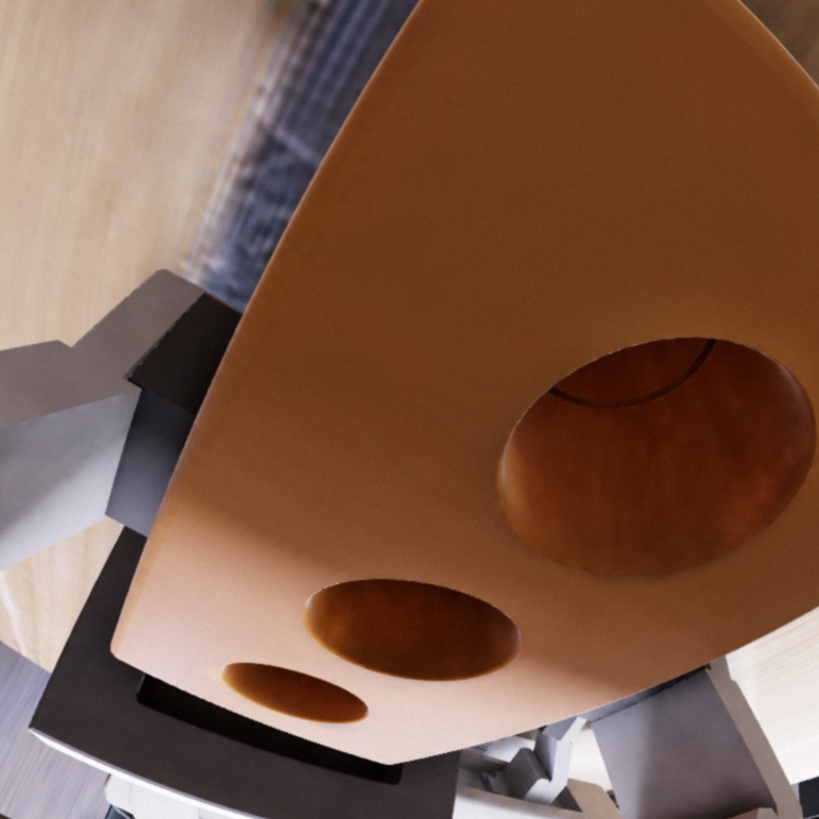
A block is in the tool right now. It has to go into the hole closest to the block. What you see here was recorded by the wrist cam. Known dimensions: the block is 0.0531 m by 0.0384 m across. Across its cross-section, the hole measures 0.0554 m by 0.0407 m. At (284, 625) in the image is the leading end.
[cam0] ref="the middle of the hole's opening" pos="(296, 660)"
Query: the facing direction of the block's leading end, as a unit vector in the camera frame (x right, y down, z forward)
[-0.49, 0.59, 0.64]
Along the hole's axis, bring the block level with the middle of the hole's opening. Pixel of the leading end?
(265, 647)
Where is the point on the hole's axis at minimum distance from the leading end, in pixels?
(319, 641)
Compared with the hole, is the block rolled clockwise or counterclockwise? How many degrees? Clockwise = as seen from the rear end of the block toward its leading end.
clockwise, 1 deg
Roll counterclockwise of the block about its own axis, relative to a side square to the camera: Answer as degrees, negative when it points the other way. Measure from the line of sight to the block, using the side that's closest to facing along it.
29
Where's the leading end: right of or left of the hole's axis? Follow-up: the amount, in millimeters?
left, 7 mm
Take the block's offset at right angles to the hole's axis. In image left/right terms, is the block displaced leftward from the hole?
Yes
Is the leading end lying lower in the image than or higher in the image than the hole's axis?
higher
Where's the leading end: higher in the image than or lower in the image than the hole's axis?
higher
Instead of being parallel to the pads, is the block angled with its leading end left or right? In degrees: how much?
0 deg
